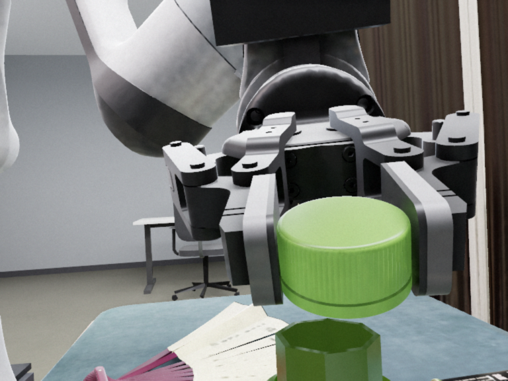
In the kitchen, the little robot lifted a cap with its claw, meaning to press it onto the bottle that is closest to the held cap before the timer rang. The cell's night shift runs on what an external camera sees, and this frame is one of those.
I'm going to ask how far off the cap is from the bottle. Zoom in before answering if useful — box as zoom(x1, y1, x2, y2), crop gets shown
zoom(248, 121, 508, 381)
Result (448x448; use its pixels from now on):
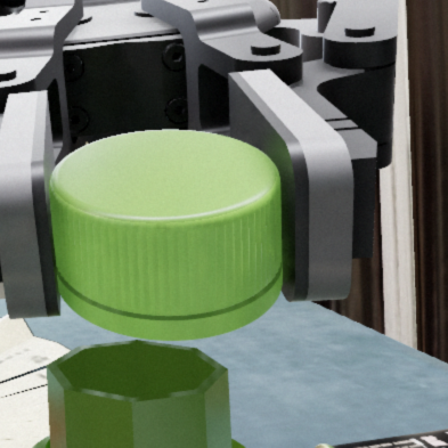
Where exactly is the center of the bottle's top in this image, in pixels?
(134, 366)
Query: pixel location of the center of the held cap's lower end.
(165, 272)
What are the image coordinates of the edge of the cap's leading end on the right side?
(280, 270)
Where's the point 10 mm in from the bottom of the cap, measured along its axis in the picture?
(162, 207)
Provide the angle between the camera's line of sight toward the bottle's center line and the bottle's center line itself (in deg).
71
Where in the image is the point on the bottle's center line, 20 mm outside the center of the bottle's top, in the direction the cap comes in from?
(127, 223)
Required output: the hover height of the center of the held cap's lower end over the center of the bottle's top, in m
0.013
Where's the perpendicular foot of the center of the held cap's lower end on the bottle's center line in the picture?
(129, 272)
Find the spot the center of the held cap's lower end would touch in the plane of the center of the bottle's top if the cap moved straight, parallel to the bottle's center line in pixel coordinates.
(170, 368)
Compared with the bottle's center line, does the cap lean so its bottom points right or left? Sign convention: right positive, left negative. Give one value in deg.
0
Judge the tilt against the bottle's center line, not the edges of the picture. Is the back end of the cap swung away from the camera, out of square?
No
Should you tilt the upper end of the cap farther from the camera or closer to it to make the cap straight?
farther
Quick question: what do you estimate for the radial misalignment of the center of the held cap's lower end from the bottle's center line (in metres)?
0.005
